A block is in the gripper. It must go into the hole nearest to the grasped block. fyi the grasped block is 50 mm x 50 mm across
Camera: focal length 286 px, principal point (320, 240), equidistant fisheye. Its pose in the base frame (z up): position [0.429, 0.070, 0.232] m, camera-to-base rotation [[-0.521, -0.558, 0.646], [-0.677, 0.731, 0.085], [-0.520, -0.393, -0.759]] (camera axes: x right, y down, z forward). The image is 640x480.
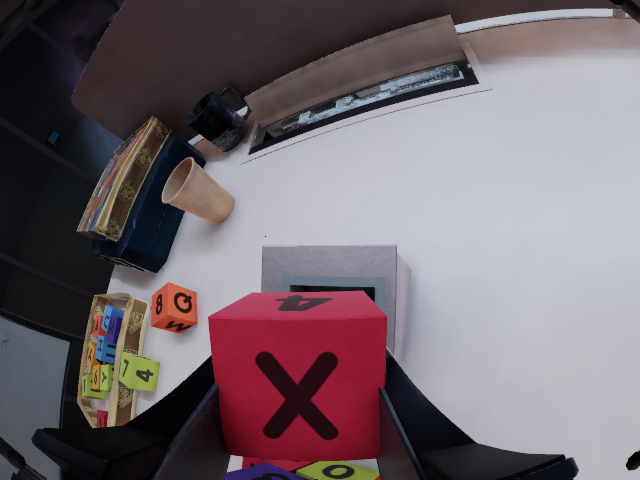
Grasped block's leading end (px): (308, 345)
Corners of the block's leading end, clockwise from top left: (251, 292), (363, 290), (363, 392), (258, 392)
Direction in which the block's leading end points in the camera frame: [0.02, 0.04, 1.00]
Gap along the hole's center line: 41.6 mm
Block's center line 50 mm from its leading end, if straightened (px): (259, 382)
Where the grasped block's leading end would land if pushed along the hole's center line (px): (329, 329)

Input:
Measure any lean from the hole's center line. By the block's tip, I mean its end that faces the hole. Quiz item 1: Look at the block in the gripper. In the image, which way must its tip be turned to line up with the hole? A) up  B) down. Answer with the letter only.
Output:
B

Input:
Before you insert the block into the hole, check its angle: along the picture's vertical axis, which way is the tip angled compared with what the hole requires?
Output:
Up

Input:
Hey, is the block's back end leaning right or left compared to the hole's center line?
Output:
Right

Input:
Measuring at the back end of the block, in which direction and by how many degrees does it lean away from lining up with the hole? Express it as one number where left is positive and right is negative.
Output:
-13°

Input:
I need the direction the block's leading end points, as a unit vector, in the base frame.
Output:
[0.61, 0.10, -0.78]

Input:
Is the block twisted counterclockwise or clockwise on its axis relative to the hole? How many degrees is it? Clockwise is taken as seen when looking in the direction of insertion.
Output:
Counterclockwise, 2 deg

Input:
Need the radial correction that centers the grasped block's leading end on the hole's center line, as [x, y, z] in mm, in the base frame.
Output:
[-0.2, -0.7, -0.1]

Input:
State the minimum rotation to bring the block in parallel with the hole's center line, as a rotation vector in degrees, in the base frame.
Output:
[-5, 13, -2]
